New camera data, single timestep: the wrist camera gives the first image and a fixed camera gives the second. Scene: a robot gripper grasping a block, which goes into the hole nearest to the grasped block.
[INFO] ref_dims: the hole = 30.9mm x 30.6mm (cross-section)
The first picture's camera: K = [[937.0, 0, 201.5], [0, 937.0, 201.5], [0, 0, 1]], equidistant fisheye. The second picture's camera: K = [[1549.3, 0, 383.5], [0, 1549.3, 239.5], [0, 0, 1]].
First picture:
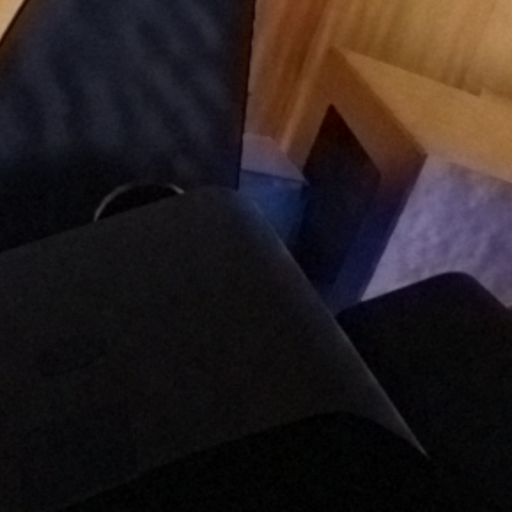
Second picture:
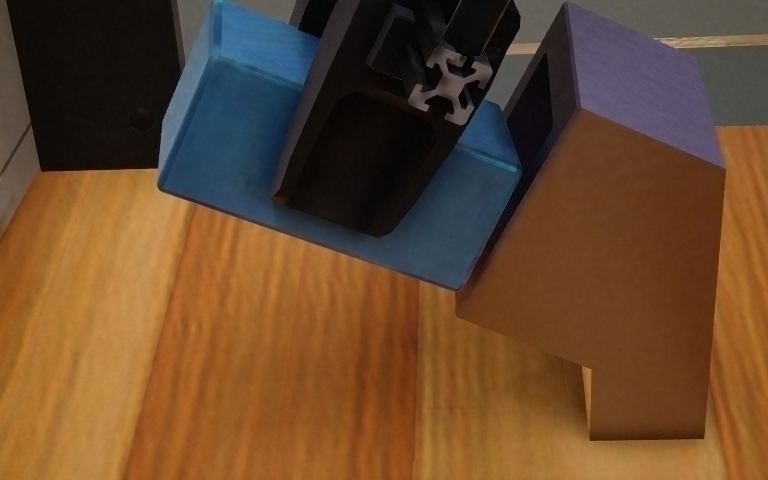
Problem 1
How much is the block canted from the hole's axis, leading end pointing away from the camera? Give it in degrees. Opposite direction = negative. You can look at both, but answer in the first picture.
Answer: -1
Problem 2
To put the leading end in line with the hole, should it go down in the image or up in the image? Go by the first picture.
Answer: Up
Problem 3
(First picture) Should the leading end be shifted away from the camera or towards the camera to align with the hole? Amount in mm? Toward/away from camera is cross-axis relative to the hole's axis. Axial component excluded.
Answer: Towards, 10.7 mm
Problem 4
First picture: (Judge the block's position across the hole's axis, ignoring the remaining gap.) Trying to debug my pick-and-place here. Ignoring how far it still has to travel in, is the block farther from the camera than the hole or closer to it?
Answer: Farther
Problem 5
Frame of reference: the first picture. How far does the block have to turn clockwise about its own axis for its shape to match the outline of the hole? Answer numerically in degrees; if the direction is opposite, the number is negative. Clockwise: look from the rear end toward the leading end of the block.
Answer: 7
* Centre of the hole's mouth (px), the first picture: x=315, y=226
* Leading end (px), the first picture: x=270, y=243
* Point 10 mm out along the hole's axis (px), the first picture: x=253, y=209
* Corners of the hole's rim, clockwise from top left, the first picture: x=330, y=101, x=383, y=176, x=296, y=367, x=262, y=264
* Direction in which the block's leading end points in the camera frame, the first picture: [0.96, 0.19, 0.20]
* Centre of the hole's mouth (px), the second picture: x=513, y=149
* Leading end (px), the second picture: x=483, y=198
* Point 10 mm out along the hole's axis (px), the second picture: x=467, y=130
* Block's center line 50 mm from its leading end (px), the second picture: x=241, y=110
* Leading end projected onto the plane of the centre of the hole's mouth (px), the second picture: x=495, y=203
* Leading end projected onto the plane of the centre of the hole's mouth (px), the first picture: x=285, y=247
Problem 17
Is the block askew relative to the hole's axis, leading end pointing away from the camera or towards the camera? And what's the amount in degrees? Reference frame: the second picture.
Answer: Away, 5°
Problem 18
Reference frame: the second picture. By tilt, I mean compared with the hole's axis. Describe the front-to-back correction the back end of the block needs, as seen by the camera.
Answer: Leaning away from the camera
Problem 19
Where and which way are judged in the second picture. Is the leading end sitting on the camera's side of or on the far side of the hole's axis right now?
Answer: Camera's side
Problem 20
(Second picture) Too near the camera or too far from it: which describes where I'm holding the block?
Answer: Too near the camera.
